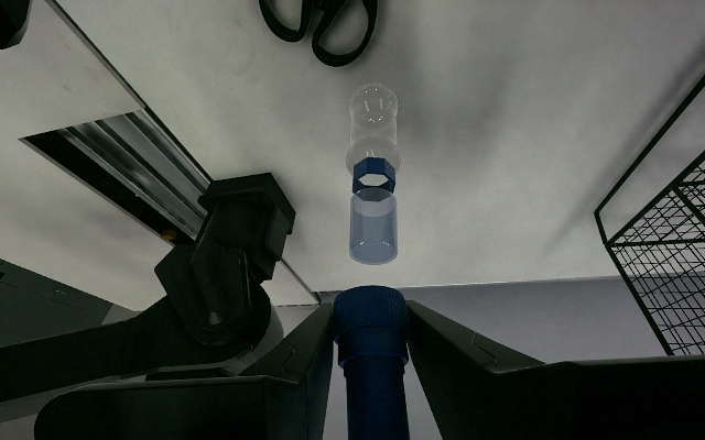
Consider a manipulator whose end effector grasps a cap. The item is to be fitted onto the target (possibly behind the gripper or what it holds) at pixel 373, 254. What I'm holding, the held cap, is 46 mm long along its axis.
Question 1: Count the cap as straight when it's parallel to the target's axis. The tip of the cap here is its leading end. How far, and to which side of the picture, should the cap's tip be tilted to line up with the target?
5° to the right
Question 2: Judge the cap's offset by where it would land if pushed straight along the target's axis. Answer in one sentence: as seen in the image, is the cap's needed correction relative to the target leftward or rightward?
Its needed correction is rightward.
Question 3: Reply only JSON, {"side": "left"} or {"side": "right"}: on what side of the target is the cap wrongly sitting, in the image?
{"side": "left"}
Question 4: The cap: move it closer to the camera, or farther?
Closer
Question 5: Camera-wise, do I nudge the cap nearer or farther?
nearer
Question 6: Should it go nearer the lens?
Yes
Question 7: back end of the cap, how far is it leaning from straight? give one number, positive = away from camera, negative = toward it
-5°
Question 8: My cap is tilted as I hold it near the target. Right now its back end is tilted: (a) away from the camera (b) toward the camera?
b
